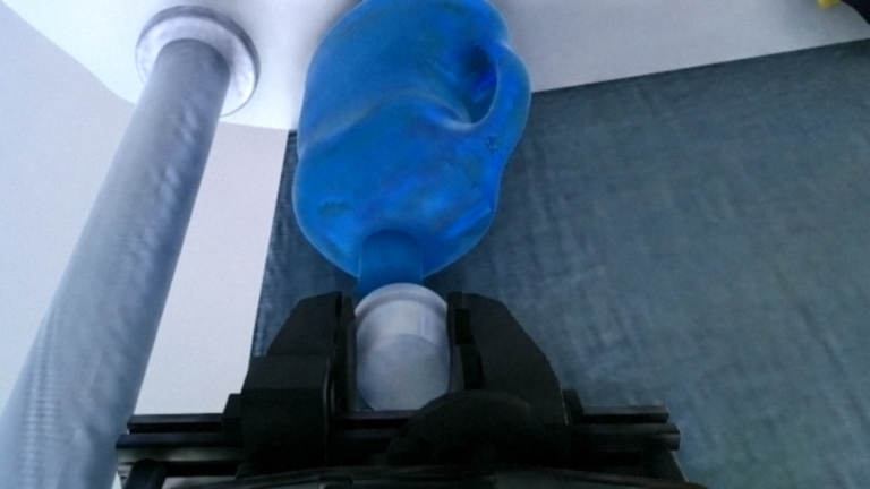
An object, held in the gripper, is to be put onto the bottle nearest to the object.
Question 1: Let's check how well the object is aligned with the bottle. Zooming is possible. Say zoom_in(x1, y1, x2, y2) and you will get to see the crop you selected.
zoom_in(240, 210, 500, 470)
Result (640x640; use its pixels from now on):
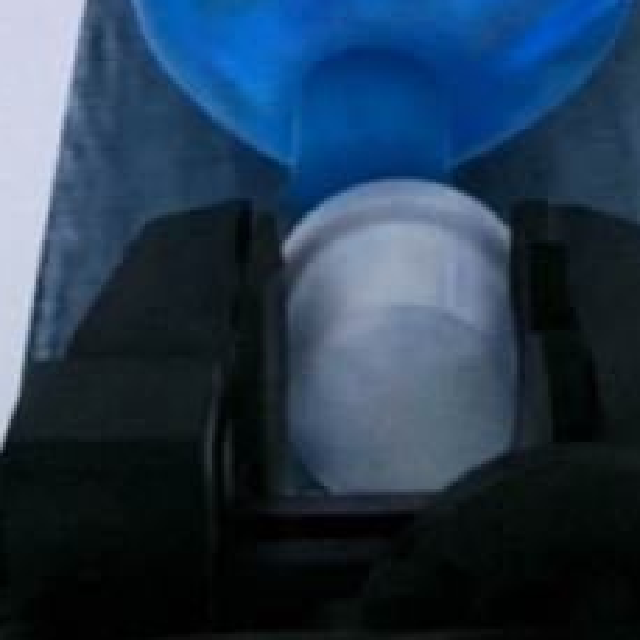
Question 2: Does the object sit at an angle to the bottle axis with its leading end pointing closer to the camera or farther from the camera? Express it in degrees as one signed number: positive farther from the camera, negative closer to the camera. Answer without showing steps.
+25
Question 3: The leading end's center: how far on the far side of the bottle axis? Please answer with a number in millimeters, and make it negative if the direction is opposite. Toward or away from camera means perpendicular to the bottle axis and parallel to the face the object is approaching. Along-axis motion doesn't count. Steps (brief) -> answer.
Leading end at [401, 300], bottle at [369, 190]
Gap along the axis ≈ 7.7 mm
Pushed straight on, it lands at [402, 241]
Its miss has a component of 51.1 px farther from the camera
Scale that way ≈ 7.02 px/mm
Offset = 51.1 / 7.02 = 7.3 mm
So: +7.3
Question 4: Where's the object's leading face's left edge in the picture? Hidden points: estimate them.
[269, 297]
